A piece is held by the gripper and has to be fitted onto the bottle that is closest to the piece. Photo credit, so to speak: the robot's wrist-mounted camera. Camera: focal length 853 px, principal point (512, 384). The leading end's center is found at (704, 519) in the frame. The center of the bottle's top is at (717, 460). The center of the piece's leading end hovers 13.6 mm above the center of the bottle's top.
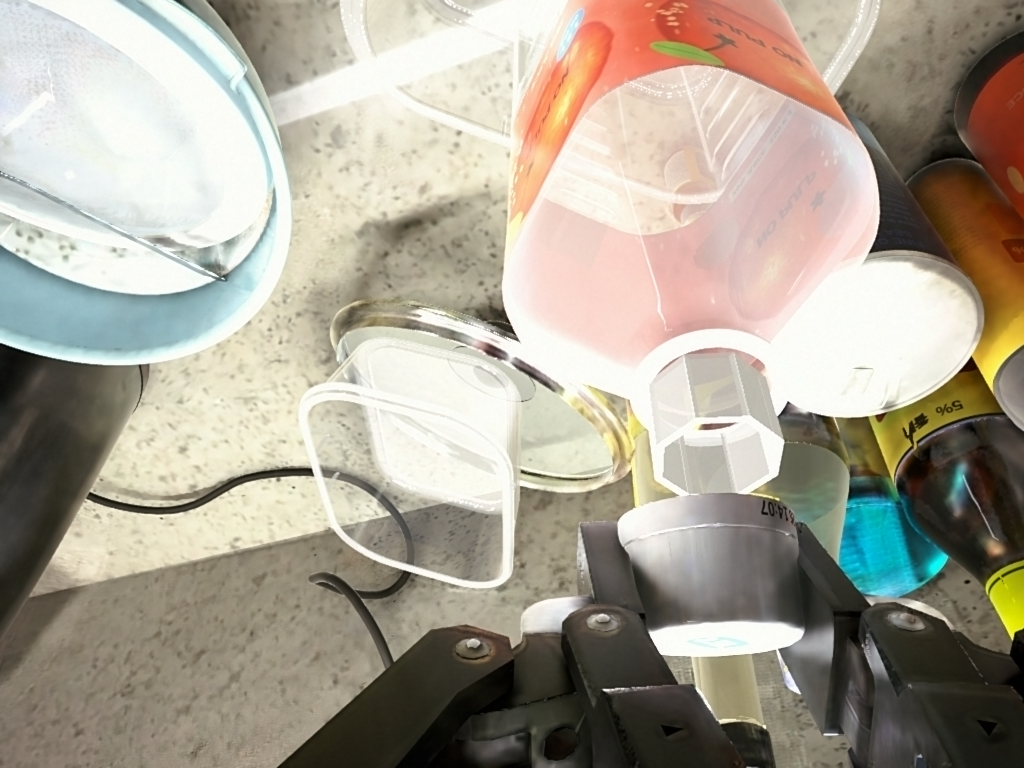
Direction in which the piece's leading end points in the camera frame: [-0.01, -0.90, 0.43]
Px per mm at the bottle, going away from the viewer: 3.4
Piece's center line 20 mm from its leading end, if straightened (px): (720, 615)
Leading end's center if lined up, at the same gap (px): (728, 516)
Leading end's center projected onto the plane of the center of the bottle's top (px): (694, 463)

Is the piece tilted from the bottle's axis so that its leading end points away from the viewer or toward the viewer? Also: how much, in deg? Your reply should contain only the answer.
Toward, 21 degrees

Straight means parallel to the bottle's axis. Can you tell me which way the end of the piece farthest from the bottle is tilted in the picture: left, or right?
Left
